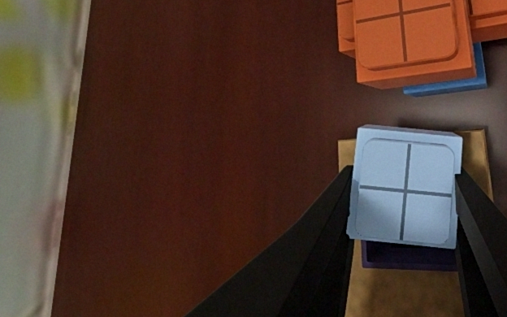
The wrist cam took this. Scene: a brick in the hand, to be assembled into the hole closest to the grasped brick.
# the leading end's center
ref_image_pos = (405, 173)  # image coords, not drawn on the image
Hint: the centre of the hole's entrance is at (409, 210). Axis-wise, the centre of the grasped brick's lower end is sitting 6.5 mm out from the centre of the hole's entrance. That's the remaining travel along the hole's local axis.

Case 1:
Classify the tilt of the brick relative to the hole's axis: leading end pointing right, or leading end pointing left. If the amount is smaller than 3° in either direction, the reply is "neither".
left

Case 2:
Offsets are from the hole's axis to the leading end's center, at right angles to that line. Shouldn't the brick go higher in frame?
No

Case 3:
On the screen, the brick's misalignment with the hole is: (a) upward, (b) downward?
(a) upward

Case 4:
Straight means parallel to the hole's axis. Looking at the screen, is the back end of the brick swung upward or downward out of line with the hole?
downward

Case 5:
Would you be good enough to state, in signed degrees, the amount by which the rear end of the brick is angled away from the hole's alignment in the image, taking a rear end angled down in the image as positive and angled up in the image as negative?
+2°

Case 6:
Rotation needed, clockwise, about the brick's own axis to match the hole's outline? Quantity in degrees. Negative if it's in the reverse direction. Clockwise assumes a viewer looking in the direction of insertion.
-10

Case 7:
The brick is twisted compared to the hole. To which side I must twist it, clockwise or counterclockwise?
Counterclockwise
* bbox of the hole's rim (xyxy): [362, 158, 462, 265]
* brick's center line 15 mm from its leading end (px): (405, 183)
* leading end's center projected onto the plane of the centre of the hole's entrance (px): (410, 170)
